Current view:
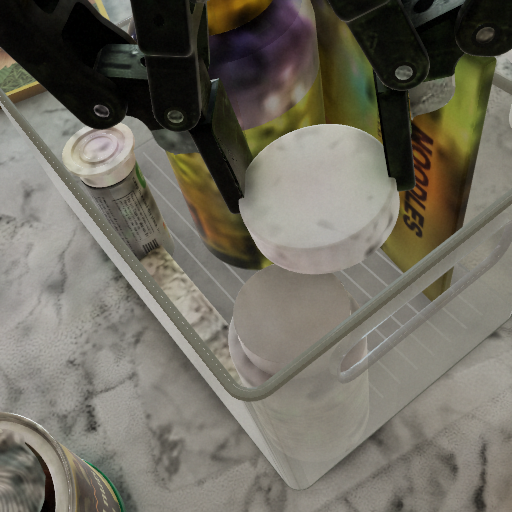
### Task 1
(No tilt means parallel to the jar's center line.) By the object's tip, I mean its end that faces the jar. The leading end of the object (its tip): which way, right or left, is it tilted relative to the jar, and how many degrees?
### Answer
Right, 7°
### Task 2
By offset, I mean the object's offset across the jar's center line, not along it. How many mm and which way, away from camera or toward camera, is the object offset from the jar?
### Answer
13.5 mm away from the camera.
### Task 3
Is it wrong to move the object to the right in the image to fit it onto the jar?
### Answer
Yes
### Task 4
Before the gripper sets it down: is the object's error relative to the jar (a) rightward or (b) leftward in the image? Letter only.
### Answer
a
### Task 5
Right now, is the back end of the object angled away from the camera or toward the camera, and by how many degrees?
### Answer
Toward the camera, 2 degrees
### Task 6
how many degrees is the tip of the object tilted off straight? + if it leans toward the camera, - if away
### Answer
-2°
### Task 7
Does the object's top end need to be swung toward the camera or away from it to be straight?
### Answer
The top end needs to be swung away from the camera.
